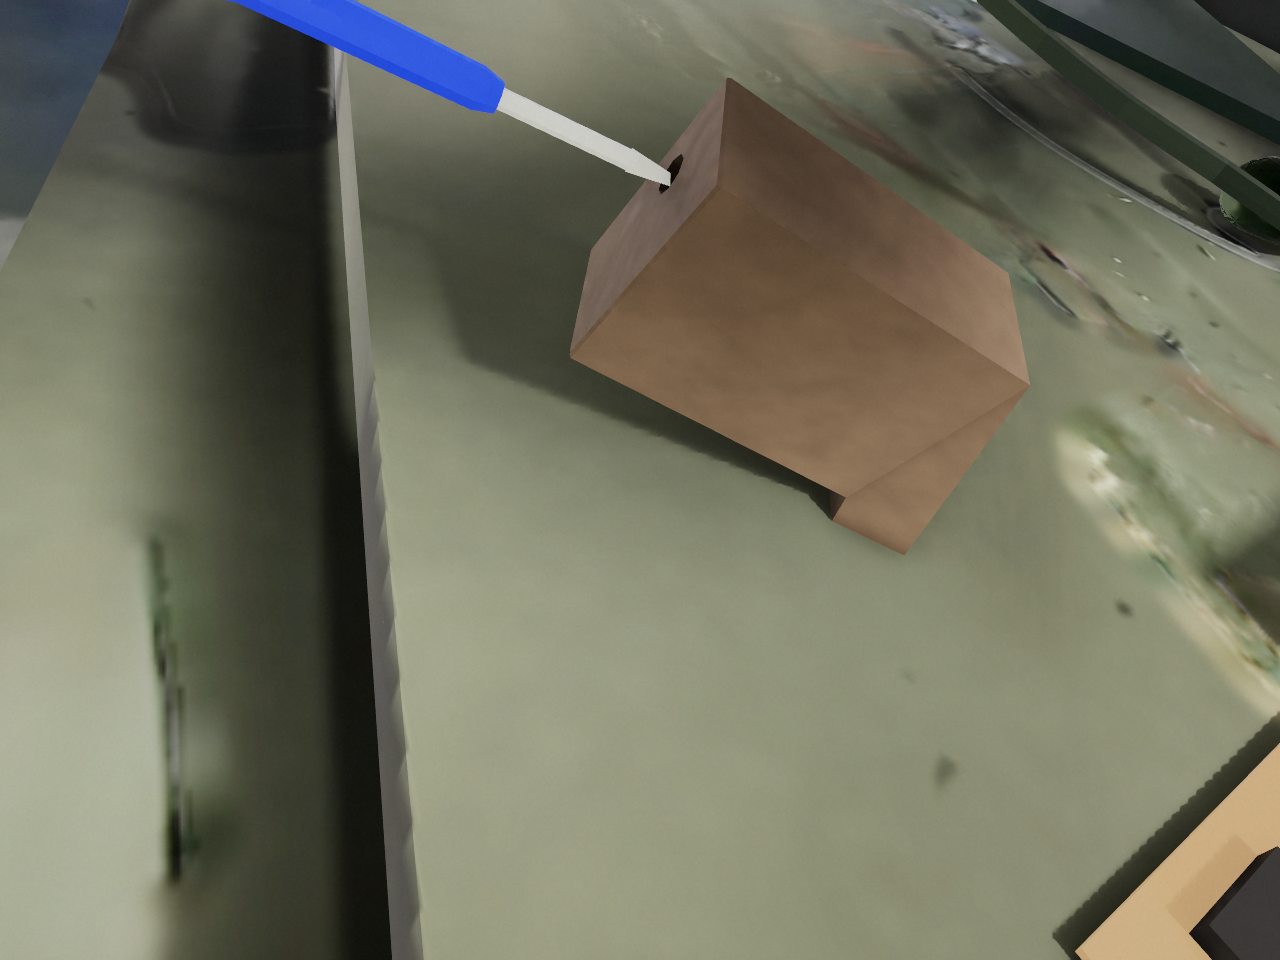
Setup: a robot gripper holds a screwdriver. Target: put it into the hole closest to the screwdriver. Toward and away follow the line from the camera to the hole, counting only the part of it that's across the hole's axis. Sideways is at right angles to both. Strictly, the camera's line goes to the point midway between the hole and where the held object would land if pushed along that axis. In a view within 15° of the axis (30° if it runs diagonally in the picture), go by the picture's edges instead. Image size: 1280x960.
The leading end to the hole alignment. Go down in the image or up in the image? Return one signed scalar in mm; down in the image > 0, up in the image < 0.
-0.7
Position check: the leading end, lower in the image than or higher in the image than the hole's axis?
lower
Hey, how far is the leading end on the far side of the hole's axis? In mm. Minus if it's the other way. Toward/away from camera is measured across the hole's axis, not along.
-6.6
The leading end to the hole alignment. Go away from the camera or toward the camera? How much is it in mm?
away, 6.6 mm
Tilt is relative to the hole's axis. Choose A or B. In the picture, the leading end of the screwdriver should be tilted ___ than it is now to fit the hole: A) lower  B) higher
A
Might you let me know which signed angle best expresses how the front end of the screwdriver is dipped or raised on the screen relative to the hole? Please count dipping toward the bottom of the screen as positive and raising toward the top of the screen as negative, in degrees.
-6°
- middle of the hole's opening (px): (670, 174)
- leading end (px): (670, 179)
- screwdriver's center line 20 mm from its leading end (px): (546, 120)
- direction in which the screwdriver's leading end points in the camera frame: [0.88, 0.28, 0.40]
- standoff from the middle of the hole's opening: 1.5 mm
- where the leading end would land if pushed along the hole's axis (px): (678, 184)
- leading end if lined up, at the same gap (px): (663, 169)
